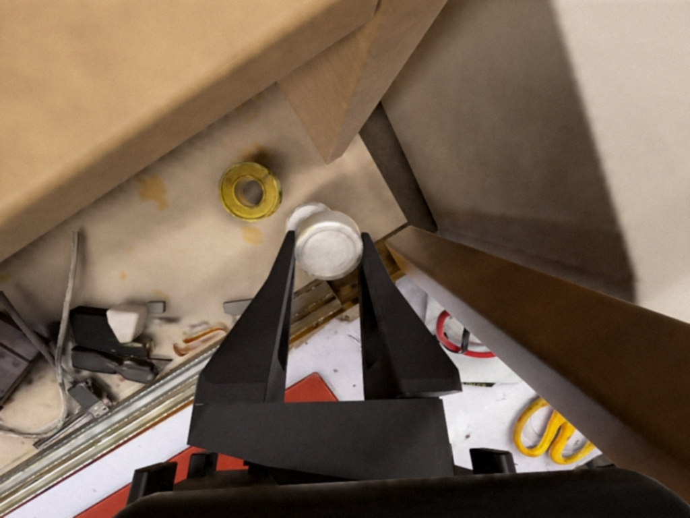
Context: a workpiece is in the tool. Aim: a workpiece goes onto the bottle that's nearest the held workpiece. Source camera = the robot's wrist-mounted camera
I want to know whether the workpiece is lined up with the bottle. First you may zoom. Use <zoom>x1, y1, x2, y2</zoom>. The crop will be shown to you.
<zoom>230, 170, 380, 320</zoom>
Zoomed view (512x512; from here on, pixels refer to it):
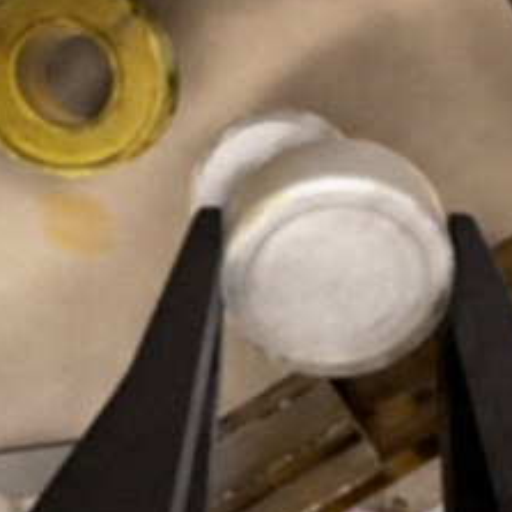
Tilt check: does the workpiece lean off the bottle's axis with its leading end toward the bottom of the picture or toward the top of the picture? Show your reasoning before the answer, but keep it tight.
Leading end at [334, 239]
10 mm back along its center line: [336, 278]
If it were straight, that would be at [337, 250]
The difference has a component of 29.3 px toward the bottom of the picture
At about 7.39 px/mm, that's 29.3 / 7.39 = 4.0 mm
Its rear end leans asin(4.0 / 10) = 24° that way, so its leading end points toward the top of the picture
Final answer: Up
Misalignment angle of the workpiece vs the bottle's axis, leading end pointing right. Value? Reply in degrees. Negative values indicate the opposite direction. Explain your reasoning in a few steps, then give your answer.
Leading end at [334, 239]
10 mm back along its center line: [336, 278]
If it were straight, that would be at [337, 250]
The difference has a component of 0.8 px left
At about 7.48 px/mm, that's 0.8 / 7.48 = 0.1 mm
Its rear end leans asin(0.1 / 10) = 1° that way, so its leading end points right
Final answer: 1
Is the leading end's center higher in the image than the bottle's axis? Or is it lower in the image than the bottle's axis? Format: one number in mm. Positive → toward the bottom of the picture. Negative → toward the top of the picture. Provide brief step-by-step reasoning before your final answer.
Leading end at [334, 239], bottle at [277, 206]
Gap along the axis ≈ 8.2 mm
Pushed straight on, it lands at [333, 230]
Its miss has a component of 24.9 px toward the bottom of the picture
Scale that way ≈ 6.68 px/mm
Offset = 24.9 / 6.68 = 3.7 mm
Final answer: 3.7
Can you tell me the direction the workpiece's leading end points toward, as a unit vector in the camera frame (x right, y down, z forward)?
[-0.07, -0.58, 0.81]
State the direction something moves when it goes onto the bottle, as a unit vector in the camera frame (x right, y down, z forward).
[-0.09, -0.21, 0.97]
